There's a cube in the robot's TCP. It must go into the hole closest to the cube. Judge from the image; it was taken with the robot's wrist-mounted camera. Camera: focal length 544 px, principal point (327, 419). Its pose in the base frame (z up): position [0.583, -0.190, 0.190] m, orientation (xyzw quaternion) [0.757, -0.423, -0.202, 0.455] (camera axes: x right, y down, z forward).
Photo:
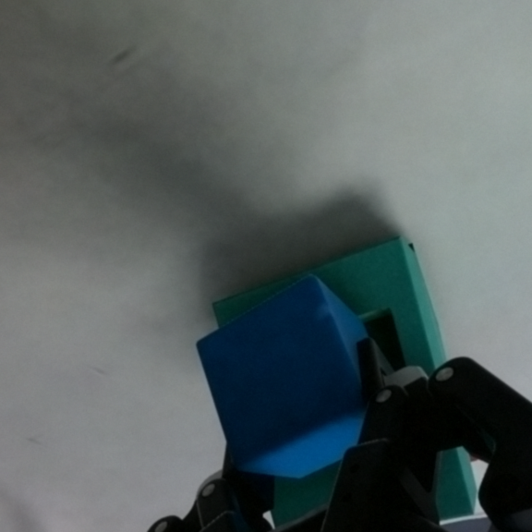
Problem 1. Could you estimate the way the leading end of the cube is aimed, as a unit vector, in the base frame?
[-0.48, -0.82, -0.30]
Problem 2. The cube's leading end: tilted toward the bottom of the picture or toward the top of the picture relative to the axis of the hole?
Down
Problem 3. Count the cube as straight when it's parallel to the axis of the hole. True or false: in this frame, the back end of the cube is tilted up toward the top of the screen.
True
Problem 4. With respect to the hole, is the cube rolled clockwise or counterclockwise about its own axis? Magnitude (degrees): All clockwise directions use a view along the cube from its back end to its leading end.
11 degrees counterclockwise
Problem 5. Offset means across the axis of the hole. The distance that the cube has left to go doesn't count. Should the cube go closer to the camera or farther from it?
Closer
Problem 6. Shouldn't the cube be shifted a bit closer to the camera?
Yes
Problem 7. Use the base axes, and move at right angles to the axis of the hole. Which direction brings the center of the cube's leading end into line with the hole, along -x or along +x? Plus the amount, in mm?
7 mm +x
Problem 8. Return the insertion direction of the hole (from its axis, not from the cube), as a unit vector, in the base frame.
[-0.44, -0.71, -0.56]
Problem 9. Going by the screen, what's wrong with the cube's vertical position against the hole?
It's low
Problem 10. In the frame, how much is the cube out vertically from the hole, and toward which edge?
5 mm, toward the bottom edge
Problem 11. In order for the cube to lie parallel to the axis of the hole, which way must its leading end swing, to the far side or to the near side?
Far side
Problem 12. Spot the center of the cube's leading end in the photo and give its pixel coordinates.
(330, 399)
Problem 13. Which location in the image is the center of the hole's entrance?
(347, 383)
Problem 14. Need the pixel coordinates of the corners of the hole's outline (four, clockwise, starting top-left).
(277, 341), (389, 305), (422, 427), (309, 455)
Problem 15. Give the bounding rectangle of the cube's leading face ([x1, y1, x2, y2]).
[261, 318, 408, 479]
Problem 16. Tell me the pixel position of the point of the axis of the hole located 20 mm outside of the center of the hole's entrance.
(334, 386)
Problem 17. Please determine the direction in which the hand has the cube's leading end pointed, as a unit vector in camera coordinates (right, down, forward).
[0.39, 0.15, 0.91]
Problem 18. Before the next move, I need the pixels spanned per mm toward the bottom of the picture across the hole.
2.4
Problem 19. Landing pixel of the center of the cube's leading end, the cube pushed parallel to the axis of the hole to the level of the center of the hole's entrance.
(336, 397)
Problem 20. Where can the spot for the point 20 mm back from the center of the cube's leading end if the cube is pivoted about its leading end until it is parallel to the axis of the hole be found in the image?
(315, 403)
